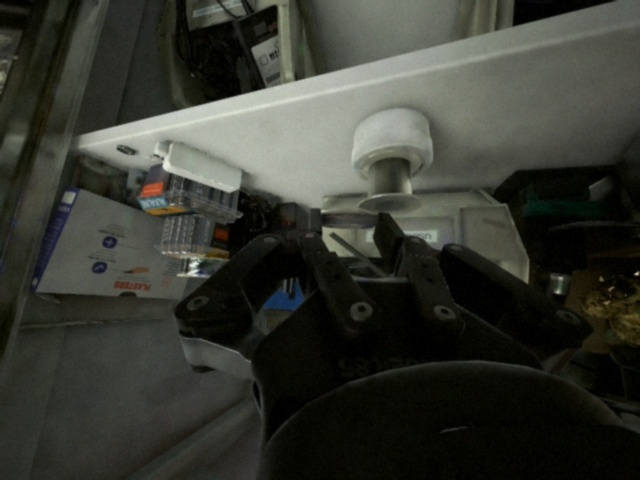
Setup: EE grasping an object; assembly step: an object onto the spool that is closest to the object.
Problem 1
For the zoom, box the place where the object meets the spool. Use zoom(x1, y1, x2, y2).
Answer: zoom(200, 70, 460, 330)
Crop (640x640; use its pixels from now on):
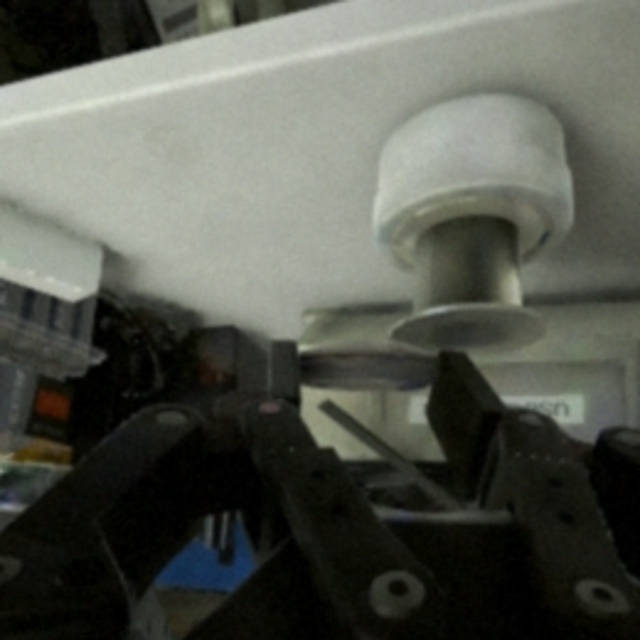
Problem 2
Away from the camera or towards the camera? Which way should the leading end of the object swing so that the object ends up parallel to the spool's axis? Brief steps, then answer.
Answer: If it were straight, the object would be seen about 72° from end-on
It's seen about 81° from end-on
Its tail end leans 81 - 72 = 9° away from the camera, so its leading end points towards the camera
Answer: away
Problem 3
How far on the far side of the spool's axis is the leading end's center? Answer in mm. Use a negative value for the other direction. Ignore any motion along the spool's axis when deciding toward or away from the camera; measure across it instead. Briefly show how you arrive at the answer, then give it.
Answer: Leading end at (365,346), spool at (465,336)
Gap along the axis ≈ 5.6 mm
Pushed straight on, it lands at (365,327)
Its miss has a component of 9.8 px towards the camera
Scale that way ≈ 1.17 px/mm
Offset = 9.8 / 1.17 = 8.4 mm
Answer: -8.4
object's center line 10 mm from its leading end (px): (363,381)
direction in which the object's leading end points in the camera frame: [0.03, -1.00, 0.04]
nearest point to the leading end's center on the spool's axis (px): (465,355)
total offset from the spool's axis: 29.6 mm
